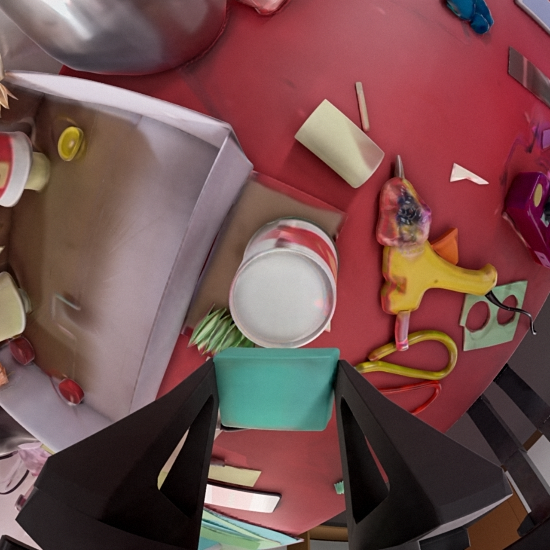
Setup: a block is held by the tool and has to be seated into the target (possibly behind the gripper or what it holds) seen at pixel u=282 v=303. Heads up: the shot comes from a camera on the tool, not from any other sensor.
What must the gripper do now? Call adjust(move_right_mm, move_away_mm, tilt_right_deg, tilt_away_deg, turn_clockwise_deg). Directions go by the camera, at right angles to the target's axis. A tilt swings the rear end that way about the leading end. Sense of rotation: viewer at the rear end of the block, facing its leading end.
adjust(-0.5, -26.5, 0, 2, 0)

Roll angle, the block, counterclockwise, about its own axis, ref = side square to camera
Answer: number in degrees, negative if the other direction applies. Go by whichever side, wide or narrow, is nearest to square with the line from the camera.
1

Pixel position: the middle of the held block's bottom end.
(281, 387)

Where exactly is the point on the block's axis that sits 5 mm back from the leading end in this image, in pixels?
(281, 394)

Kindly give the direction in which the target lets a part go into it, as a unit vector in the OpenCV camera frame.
[0.04, -0.28, 0.96]

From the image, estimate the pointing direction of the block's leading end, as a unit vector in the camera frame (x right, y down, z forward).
[0.03, -0.25, 0.97]

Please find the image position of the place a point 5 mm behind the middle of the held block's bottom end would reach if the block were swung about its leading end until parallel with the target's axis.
(281, 395)

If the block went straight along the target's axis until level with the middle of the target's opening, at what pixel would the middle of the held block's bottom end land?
(282, 349)
